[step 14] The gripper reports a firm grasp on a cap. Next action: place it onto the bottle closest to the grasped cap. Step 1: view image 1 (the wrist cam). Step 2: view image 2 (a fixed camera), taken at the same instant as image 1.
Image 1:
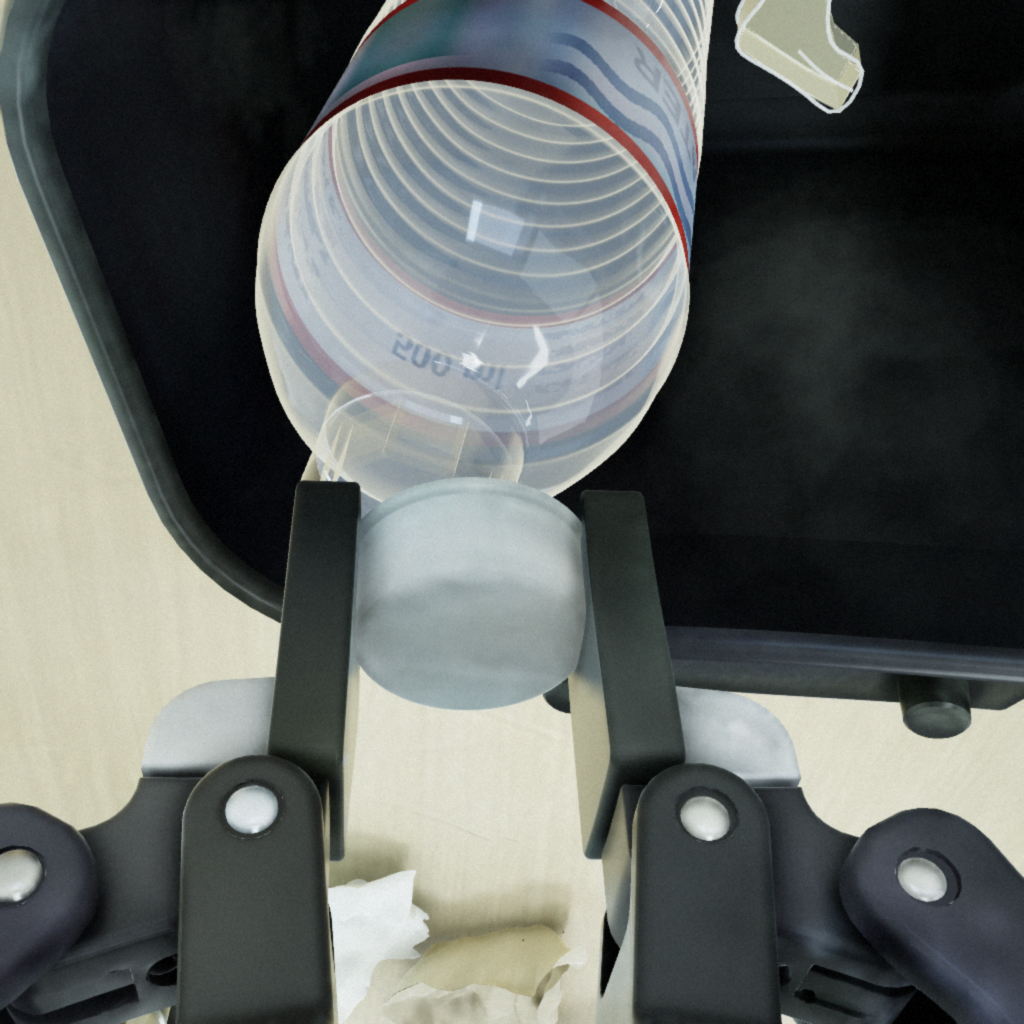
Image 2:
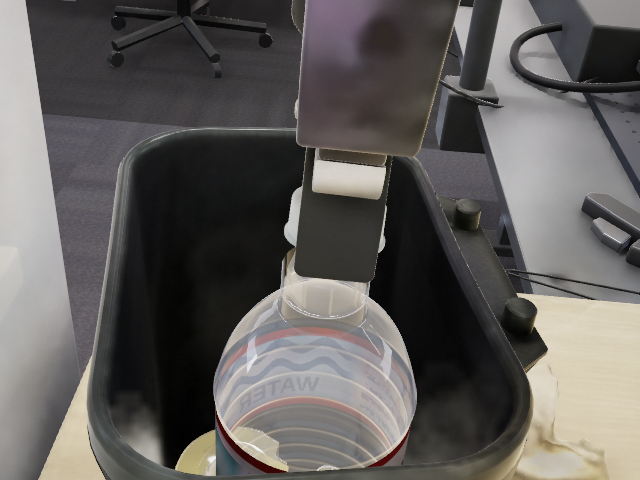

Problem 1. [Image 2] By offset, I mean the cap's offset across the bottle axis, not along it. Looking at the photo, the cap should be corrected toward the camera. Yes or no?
Yes
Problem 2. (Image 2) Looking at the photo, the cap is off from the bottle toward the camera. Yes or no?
No
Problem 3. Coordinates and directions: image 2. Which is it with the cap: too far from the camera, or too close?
Too far from the camera, 9.2 mm.
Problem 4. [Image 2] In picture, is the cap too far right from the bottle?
Yes
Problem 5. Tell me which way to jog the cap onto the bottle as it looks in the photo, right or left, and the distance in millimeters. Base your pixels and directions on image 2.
Left, 1.4 millimeters
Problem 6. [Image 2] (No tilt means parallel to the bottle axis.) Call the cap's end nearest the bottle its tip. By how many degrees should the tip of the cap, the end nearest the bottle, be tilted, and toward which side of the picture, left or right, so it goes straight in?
2° to the right
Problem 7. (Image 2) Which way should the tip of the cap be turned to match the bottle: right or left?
Right
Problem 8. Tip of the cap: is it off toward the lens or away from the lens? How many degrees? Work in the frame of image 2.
Toward the lens, 12°
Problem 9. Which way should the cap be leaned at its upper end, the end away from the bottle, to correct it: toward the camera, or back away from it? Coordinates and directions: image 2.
Toward the camera
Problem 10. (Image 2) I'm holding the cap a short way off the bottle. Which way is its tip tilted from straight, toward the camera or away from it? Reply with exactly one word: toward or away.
toward
